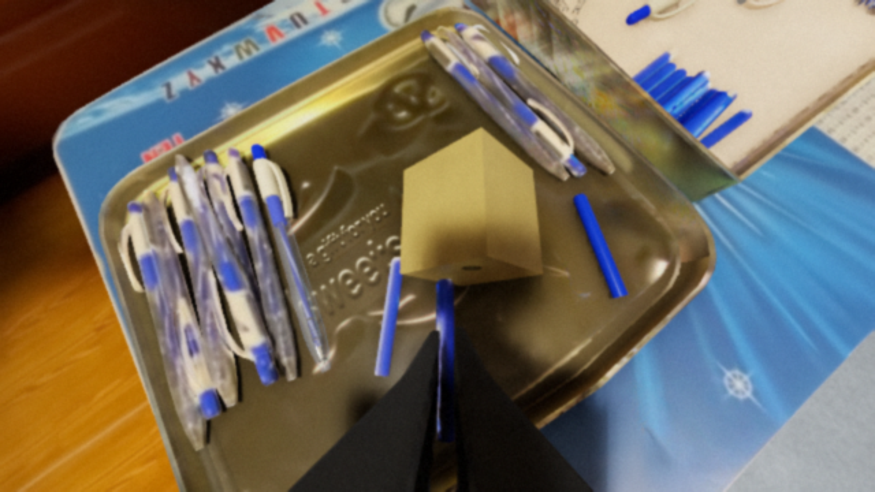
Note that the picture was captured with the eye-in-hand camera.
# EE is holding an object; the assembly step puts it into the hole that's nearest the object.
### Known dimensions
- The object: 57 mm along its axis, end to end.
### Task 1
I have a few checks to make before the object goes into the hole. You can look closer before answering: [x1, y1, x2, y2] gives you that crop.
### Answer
[380, 220, 520, 360]
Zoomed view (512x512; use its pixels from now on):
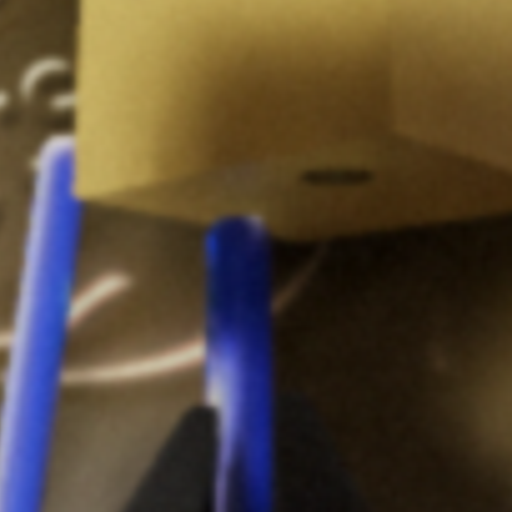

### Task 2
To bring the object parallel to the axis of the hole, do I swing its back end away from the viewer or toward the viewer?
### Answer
toward

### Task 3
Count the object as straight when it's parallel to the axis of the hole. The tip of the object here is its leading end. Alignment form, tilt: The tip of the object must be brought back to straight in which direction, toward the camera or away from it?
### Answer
The tip must be brought back 9° away from the camera.

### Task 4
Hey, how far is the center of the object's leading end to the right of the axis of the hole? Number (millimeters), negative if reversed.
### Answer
-10.5

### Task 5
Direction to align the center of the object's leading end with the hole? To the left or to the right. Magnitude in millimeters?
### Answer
10.5 mm right

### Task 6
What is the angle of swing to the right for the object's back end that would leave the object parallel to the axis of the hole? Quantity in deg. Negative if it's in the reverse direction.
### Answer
0

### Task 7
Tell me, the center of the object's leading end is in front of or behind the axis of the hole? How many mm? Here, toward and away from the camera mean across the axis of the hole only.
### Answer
Unclear from this view: probably between 8.0 mm in front and 2.0 mm behind. I'd look again from closer, or from another side.
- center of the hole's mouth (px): [337, 177]
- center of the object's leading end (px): [238, 216]
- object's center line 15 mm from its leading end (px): [239, 363]
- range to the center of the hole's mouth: 11.7 cm
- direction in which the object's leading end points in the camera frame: [0.00, -0.99, 0.14]
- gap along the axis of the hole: 4.0 mm
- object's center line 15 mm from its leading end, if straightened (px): [238, 363]
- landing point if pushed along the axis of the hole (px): [238, 179]
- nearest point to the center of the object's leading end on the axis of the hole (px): [338, 214]
